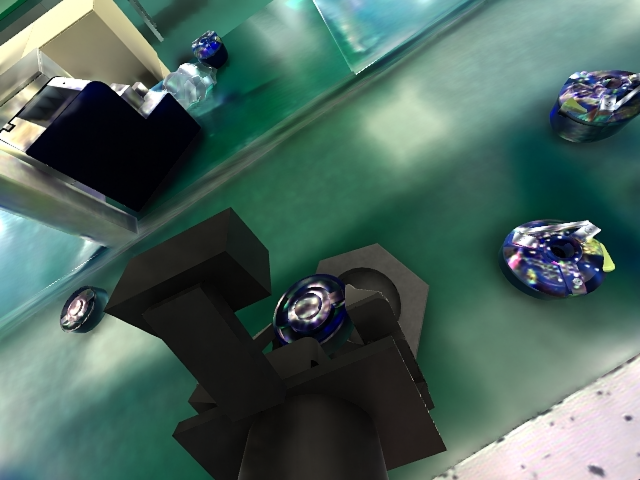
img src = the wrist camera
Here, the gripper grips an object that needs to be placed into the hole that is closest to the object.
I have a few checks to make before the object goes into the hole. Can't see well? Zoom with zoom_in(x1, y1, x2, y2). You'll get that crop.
zoom_in(230, 210, 470, 450)
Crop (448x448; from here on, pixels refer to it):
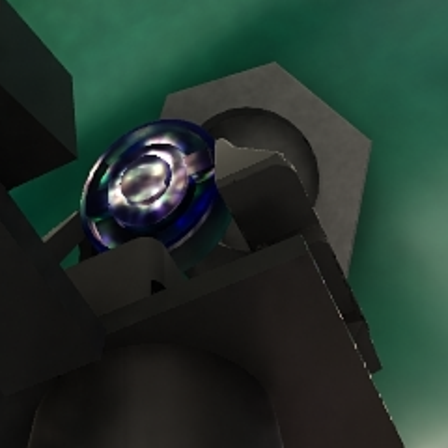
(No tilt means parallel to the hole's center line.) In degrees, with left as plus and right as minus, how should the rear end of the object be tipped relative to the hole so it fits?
-8°
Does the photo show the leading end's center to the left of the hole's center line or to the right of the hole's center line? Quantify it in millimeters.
left, 31.4 mm
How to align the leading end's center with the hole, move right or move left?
right
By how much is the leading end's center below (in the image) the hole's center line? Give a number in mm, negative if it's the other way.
+15.2
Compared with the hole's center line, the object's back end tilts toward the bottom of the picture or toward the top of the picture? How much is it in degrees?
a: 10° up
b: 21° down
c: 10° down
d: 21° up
d
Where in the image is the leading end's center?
[166, 203]
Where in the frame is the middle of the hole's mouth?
[245, 174]
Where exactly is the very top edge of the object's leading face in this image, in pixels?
[177, 141]
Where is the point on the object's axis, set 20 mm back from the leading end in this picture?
[146, 180]
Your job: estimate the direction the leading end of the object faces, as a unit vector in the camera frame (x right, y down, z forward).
[0.41, 0.67, 0.61]
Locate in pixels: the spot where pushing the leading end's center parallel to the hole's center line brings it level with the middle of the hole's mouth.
[183, 210]
